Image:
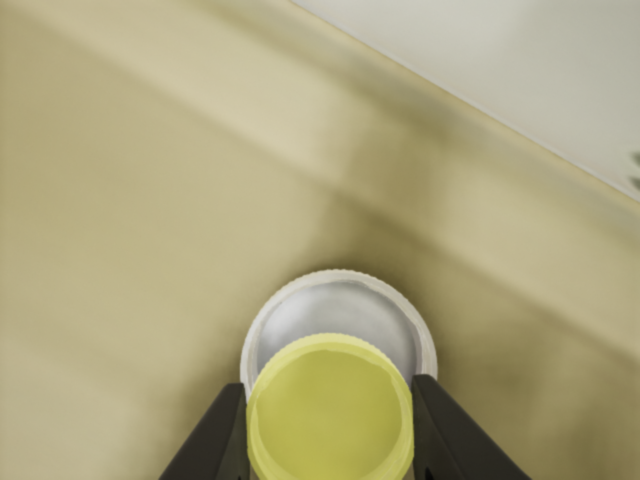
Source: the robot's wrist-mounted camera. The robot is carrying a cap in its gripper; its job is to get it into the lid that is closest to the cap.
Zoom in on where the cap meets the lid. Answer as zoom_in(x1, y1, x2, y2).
zoom_in(140, 100, 520, 480)
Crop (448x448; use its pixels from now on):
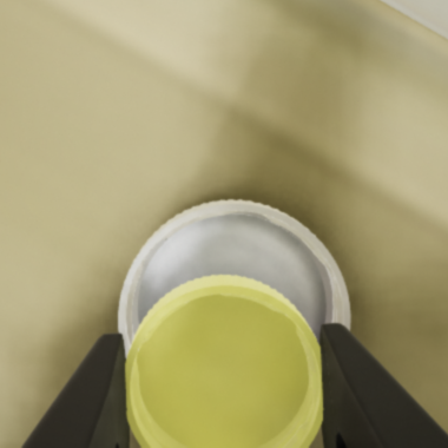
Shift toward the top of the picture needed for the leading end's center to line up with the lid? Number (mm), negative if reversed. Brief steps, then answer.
Leading end at (223, 366), lid at (234, 320)
Gap along the axis ≈ 9.6 mm
Pushed straight in, it lands at (221, 349)
Its miss has a component of 28.7 px toward the bottom of the picture
Scale that way ≈ 5.81 px/mm
Offset = 28.7 / 5.81 = 4.9 mm
Final answer: 4.9
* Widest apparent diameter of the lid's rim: 221 px
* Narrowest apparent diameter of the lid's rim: 216 px
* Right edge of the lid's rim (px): (345, 319)
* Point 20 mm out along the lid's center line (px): (241, 353)
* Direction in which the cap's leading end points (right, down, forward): [-0.01, -0.03, 1.00]
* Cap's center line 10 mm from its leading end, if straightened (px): (225, 386)
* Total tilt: 0°
